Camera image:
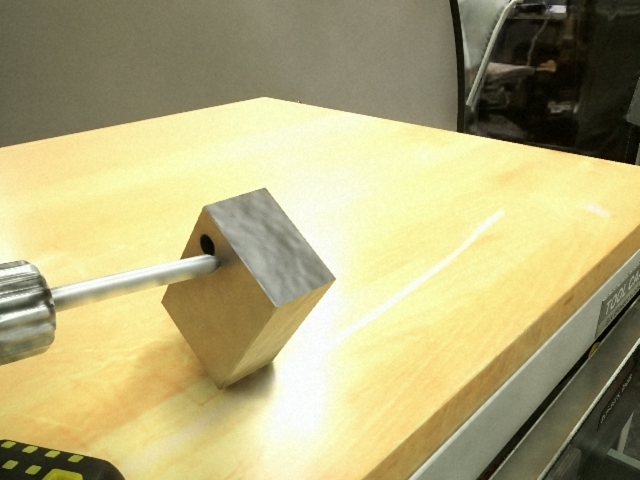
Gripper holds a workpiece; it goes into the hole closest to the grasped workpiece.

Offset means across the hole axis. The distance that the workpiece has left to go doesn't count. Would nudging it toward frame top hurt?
No
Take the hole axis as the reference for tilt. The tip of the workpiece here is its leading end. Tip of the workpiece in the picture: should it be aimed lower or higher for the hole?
higher
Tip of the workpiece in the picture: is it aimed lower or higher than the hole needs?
lower
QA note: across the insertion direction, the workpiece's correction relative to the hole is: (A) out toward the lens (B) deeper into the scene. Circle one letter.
B
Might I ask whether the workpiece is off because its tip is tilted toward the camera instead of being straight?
No
